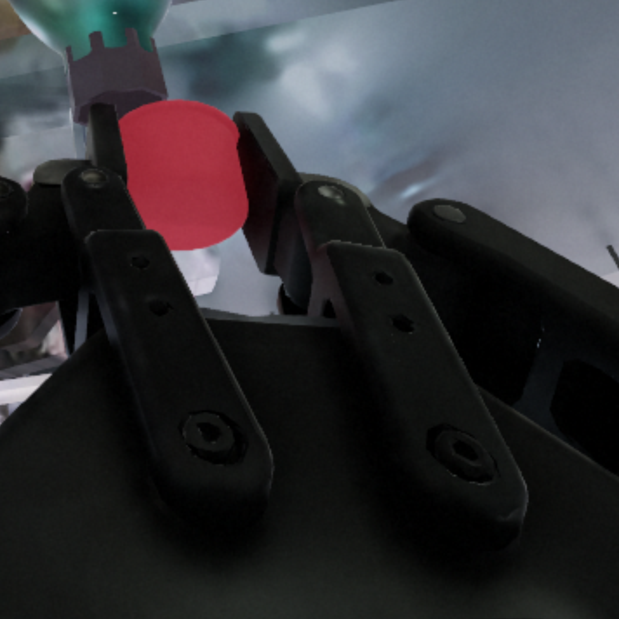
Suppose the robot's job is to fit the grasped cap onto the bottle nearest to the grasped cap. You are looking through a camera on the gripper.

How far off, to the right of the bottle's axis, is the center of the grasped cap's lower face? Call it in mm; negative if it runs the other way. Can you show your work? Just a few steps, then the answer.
Leading end at [172, 144], bottle at [119, 109]
Gap along the axis ≈ 11.9 mm
Pushed straight on, it lands at [161, 101]
Its miss has a component of 43.2 px right
Scale that way ≈ 3.86 px/mm
Offset = 43.2 / 3.86 = 11.2 mm
=> 11.2
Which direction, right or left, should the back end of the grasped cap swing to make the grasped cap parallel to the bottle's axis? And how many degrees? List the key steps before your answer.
Leading end at [172, 144]
20 mm back along its center line: [181, 213]
If it were straight, that would be at [193, 224]
The difference has a component of 10.1 px left
At about 4.39 px/mm, that's 10.1 / 4.39 = 2.3 mm
Its back end leans asin(2.3 / 20) = 7° that way, so its leading end points right
=> Right, 7°
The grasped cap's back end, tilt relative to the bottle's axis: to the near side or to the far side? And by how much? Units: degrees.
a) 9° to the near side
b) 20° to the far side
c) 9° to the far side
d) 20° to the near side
d
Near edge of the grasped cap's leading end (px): [166, 98]
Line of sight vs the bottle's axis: 67°
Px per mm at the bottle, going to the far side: 1.5
